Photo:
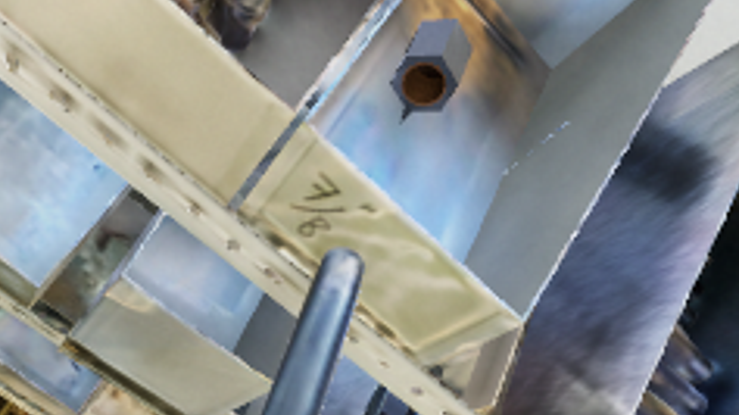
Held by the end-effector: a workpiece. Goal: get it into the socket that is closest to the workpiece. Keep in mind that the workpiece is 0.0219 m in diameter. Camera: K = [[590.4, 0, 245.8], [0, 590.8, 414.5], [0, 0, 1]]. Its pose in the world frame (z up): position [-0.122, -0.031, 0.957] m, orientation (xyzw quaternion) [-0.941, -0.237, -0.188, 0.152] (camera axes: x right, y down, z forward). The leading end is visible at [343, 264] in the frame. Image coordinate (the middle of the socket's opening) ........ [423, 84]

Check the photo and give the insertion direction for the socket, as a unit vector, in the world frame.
[0.00, 1.00, 0.00]
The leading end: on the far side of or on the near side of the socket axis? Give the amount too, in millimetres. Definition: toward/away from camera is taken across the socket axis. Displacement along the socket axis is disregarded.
near side, 5.5 mm
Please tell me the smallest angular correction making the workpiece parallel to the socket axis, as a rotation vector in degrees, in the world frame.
[8, 0, 0]
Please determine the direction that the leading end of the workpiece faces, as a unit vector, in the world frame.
[0.00, 0.99, -0.15]
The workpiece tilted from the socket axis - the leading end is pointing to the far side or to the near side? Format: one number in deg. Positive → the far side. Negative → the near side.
8
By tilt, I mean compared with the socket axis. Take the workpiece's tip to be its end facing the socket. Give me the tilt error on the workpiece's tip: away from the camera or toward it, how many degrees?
Away from the camera, 8°
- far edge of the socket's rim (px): [416, 102]
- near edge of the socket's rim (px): [431, 66]
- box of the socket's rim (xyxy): [403, 64, 444, 103]
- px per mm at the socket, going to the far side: 1.7
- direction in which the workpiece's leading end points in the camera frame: [0.32, -0.80, 0.50]
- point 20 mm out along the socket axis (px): [413, 107]
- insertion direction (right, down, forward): [0.39, -0.84, 0.38]
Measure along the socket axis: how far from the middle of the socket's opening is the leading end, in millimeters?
Can't tell exactly from this far: probably 115 to 155 mm. A closer look would settle it.
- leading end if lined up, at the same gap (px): [342, 272]
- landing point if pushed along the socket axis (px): [426, 75]
